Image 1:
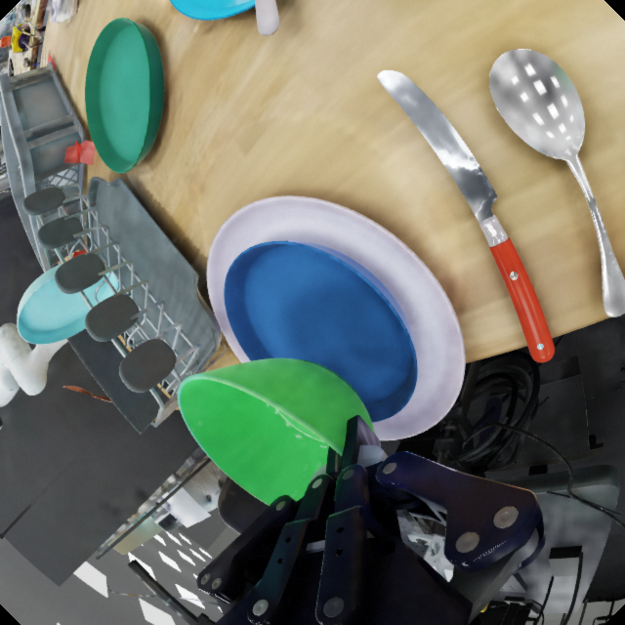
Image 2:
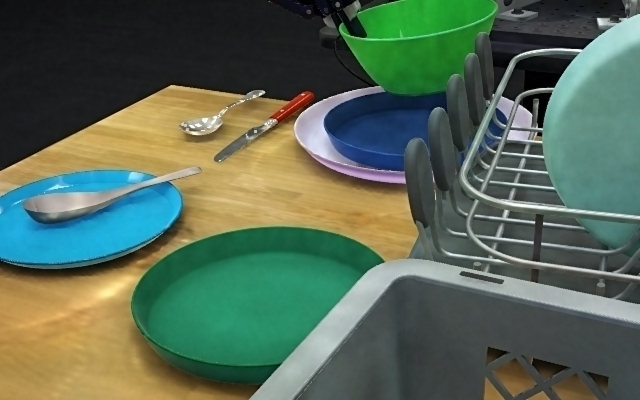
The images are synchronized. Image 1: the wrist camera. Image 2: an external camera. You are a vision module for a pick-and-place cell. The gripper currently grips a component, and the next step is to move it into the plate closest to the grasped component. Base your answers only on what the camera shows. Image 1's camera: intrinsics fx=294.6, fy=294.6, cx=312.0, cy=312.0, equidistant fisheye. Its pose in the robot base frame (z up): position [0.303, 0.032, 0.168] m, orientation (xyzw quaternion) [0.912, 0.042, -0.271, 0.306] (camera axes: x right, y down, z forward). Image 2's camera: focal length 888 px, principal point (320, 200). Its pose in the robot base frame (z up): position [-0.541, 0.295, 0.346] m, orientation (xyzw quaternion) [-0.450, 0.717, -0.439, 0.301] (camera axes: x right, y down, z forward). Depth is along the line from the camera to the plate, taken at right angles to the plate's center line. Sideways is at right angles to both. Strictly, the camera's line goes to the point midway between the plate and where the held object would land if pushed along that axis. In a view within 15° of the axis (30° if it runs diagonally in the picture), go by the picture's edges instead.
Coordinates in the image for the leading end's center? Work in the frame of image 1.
(315, 403)
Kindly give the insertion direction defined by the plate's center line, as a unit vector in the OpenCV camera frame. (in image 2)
[0.04, 0.90, 0.43]
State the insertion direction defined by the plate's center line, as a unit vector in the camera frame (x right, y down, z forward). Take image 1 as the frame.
[0.52, -0.54, 0.67]
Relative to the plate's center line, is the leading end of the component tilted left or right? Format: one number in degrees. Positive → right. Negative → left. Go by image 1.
0
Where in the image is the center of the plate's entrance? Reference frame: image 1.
(306, 348)
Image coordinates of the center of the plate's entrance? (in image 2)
(415, 120)
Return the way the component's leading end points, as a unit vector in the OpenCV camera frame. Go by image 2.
[0.16, 0.90, 0.41]
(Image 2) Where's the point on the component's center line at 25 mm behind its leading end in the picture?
(422, 58)
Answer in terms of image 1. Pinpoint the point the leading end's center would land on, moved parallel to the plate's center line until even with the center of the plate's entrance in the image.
(333, 378)
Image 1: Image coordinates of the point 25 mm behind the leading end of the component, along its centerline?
(299, 425)
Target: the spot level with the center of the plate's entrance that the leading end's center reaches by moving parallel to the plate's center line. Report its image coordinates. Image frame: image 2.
(424, 109)
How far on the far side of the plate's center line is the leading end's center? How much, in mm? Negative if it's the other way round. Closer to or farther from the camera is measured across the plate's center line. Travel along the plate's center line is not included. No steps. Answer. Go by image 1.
+10
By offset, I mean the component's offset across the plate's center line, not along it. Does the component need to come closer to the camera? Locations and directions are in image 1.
Yes.
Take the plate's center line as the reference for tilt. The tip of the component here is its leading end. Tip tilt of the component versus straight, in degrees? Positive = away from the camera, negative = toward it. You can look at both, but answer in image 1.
+7°
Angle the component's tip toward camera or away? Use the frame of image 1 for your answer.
toward
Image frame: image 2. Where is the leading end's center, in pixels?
(425, 81)
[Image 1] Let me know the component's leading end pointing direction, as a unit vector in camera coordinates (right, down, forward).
[0.47, -0.46, 0.75]
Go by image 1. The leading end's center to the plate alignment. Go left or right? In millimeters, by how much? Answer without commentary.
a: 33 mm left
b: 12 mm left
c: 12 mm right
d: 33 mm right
a
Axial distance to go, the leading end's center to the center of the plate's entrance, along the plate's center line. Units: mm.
30 mm
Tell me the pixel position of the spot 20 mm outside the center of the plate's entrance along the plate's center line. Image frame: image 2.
(415, 101)
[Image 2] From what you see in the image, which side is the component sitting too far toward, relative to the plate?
The right
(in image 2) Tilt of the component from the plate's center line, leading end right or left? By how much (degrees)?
7° right
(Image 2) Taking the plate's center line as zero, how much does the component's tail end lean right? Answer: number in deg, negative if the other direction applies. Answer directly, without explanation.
-7
